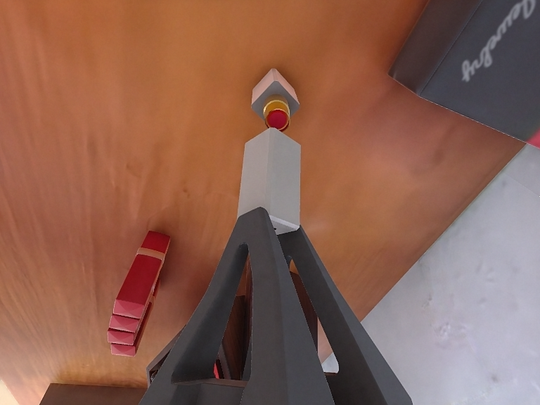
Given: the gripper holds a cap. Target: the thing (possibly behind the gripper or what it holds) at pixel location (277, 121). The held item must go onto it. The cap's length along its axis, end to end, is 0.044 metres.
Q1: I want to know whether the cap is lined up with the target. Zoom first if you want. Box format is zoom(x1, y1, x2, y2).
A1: zoom(190, 80, 360, 250)
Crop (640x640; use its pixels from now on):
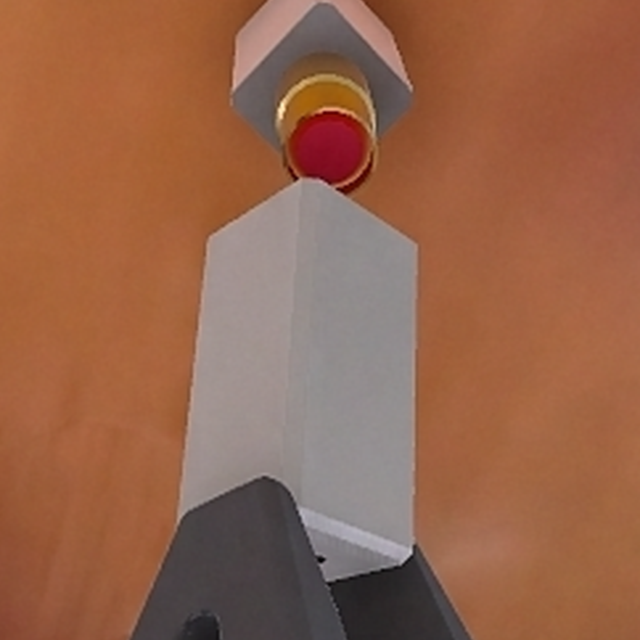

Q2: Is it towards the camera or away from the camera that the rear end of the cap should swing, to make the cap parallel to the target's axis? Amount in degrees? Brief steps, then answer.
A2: If it were straight, the cap would be seen about 25° from end-on
It's seen about 55° from end-on
Its rear end leans 55 - 25 = 30° away from the camera, so its leading end points towards the camera
Final answer: towards, 30 deg

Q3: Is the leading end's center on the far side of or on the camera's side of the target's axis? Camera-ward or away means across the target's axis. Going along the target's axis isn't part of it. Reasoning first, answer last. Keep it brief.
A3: Leading end at (312, 245), target at (329, 155)
Gap along the axis ≈ 9.0 mm
Pushed straight on, it lands at (309, 218)
Its miss has a component of 60.0 px away from the camera
Scale that way ≈ 6.91 px/mm
Offset = 60.0 / 6.91 = 8.7 mm
Final answer: far side

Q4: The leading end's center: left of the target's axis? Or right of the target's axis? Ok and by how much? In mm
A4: left, 3.7 mm

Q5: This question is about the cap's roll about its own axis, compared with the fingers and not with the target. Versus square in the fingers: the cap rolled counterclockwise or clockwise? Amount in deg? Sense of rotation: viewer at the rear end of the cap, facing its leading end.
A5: counterclockwise, 3 deg

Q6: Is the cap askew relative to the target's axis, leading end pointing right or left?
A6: right

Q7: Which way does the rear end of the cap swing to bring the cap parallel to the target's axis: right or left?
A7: right
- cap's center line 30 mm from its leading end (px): (299, 450)
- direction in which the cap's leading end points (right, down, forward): [0.06, -0.92, 0.39]
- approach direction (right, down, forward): [-0.03, -0.60, 0.80]
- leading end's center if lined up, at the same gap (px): (333, 180)
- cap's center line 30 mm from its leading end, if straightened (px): (321, 363)
